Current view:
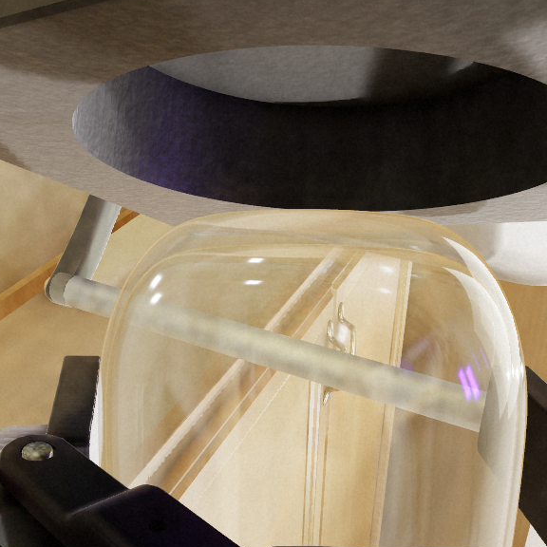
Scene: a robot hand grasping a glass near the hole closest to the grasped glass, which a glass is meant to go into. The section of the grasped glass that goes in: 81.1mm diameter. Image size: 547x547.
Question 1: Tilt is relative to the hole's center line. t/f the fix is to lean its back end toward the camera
true

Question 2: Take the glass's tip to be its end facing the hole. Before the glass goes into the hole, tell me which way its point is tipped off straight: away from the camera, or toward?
Toward

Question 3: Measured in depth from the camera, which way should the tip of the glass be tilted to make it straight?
Away from the camera

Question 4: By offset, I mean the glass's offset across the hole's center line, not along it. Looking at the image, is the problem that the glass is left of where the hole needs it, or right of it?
It's left of it.

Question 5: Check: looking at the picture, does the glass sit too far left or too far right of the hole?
Too far left

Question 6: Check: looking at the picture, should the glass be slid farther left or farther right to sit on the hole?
Farther right

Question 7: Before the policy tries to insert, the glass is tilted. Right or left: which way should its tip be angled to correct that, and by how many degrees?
Right, 2.4 degrees

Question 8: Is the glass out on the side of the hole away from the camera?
Yes

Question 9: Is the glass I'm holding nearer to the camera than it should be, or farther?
It's farther than it should be.
